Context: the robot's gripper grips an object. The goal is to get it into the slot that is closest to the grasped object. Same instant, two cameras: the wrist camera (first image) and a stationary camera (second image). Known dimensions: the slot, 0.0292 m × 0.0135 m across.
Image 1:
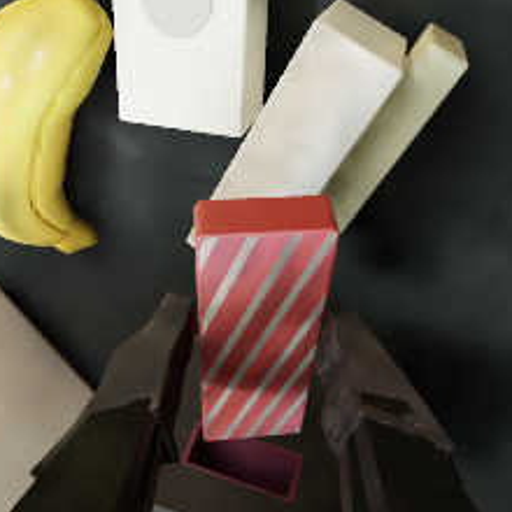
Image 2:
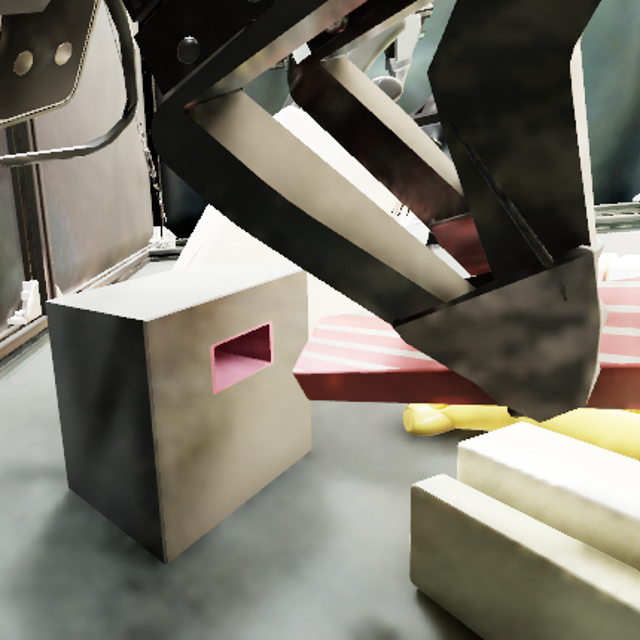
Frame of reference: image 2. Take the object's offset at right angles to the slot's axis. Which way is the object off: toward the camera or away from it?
Toward the camera, 2.1 mm.

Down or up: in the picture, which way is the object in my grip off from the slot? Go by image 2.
up

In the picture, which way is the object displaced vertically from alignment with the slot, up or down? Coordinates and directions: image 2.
Up

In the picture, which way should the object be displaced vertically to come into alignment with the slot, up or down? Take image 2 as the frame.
Down

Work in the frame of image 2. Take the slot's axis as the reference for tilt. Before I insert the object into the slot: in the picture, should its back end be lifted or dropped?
Dropped

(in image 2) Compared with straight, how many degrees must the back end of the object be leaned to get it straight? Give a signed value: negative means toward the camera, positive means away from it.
+4°

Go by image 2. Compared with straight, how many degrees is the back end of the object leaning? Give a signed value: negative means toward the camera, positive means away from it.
-4°

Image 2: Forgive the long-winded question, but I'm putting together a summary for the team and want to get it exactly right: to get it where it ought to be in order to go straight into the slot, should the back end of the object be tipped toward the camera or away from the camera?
Away

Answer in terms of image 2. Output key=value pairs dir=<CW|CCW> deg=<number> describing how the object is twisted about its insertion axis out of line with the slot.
dir=CCW deg=23

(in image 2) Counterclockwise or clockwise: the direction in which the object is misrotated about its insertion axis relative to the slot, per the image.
counterclockwise

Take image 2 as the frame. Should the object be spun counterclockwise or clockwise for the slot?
Clockwise

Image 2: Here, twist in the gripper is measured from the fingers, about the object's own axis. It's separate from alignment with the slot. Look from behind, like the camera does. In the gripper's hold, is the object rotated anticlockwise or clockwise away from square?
It's rotated anticlockwise by 8 degrees.

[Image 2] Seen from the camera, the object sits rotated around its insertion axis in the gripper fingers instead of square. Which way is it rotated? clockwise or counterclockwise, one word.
counterclockwise

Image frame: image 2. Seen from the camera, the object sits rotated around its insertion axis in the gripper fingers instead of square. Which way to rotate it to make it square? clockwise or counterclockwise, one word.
clockwise
